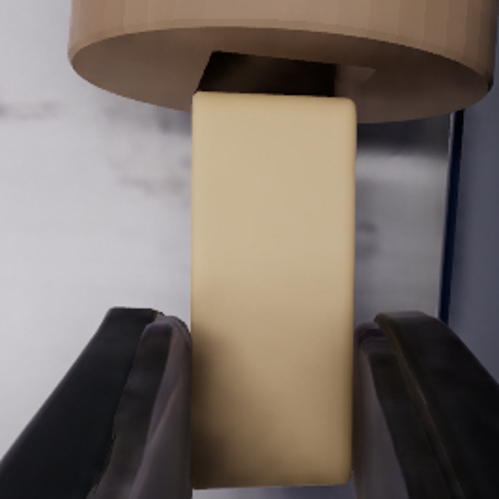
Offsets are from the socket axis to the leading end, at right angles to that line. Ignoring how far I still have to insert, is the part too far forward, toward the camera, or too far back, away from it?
It's too far forward.
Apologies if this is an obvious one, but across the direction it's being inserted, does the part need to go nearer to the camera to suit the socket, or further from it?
further
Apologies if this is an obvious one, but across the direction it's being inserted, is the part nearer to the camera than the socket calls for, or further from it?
nearer
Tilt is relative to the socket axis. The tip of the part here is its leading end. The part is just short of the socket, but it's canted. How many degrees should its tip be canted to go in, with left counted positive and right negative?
-4°
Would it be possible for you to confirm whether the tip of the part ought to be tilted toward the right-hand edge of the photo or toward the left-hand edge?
It ought to be tilted toward the right-hand edge.
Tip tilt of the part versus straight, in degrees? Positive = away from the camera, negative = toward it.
-2°
